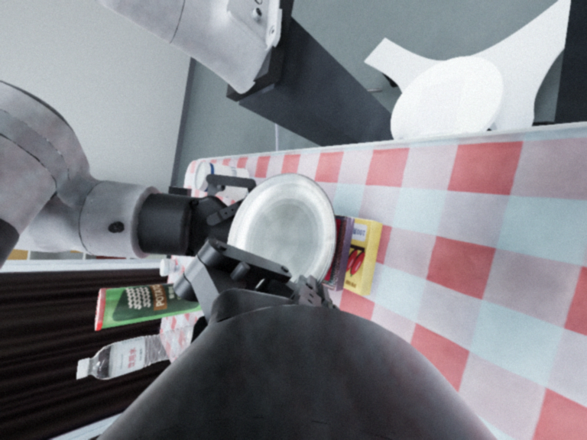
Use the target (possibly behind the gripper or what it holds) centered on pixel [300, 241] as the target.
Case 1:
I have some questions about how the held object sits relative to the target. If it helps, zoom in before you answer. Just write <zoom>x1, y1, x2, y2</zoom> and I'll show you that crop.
<zoom>250, 140, 470, 360</zoom>
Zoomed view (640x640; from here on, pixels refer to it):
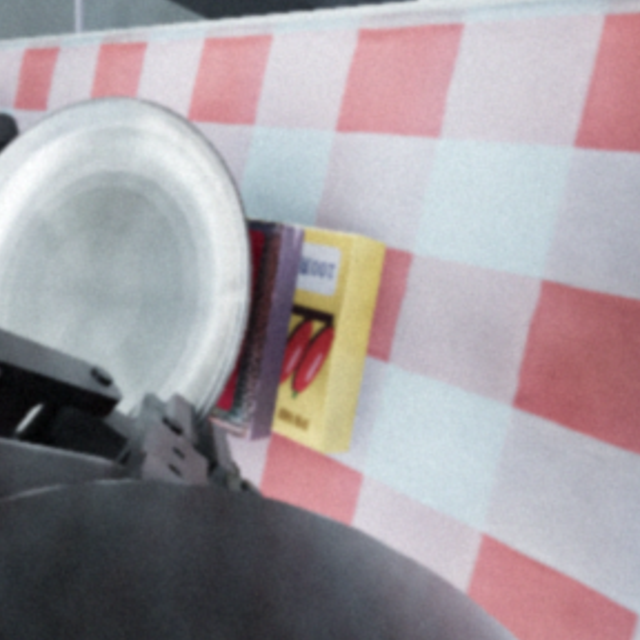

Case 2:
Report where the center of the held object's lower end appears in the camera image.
(90, 297)

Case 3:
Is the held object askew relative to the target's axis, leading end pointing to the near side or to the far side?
Far side

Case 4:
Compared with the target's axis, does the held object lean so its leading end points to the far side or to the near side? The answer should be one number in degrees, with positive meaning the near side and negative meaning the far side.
-9

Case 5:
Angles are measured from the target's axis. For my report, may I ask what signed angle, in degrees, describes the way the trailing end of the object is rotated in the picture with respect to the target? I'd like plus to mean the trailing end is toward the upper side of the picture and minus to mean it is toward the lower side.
+9°

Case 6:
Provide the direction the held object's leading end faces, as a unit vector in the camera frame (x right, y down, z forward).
[0.61, 0.26, 0.75]

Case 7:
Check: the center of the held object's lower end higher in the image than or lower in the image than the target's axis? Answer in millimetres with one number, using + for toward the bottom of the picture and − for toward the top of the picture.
1.4

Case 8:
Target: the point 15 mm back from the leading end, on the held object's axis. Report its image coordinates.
(61, 288)

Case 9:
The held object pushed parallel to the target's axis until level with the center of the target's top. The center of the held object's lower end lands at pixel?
(179, 301)

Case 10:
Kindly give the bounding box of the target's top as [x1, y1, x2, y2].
[45, 190, 288, 444]

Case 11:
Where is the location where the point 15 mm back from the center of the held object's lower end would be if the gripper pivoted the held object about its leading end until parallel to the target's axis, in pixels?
(56, 295)

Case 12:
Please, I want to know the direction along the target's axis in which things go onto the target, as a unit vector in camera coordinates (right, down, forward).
[0.73, 0.11, 0.67]

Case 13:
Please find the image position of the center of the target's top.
(145, 296)

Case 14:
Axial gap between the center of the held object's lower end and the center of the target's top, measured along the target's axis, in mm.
46.3 mm

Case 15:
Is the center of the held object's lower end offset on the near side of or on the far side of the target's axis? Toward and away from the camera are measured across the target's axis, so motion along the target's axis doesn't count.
Near side

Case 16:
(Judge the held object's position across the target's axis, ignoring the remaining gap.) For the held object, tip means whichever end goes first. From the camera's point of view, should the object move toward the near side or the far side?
Toward the far side.
